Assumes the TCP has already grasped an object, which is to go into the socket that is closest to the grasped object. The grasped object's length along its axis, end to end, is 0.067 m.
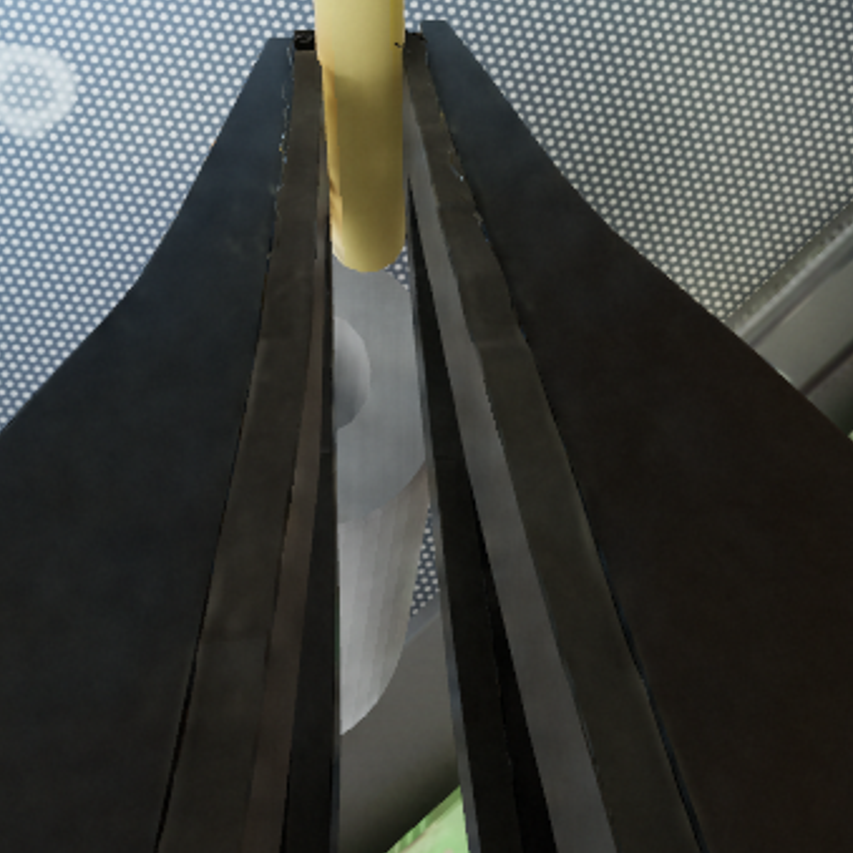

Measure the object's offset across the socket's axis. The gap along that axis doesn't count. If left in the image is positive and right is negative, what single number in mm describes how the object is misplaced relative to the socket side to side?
-4.7 mm
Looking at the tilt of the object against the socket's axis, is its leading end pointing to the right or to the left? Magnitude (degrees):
right, 5 degrees
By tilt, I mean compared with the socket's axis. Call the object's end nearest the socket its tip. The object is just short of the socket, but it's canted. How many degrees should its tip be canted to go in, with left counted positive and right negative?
+5°
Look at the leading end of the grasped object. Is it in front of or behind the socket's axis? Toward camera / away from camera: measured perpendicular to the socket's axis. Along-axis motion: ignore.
behind
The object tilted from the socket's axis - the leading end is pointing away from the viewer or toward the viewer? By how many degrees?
away, 1 degree
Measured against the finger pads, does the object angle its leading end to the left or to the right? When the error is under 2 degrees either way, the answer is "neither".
neither
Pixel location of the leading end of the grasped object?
(367, 247)
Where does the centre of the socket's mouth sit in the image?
(312, 369)
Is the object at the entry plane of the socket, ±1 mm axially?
no
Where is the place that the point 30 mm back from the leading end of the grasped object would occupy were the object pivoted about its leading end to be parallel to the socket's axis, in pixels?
(390, 28)
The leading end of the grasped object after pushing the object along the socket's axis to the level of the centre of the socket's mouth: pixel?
(357, 341)
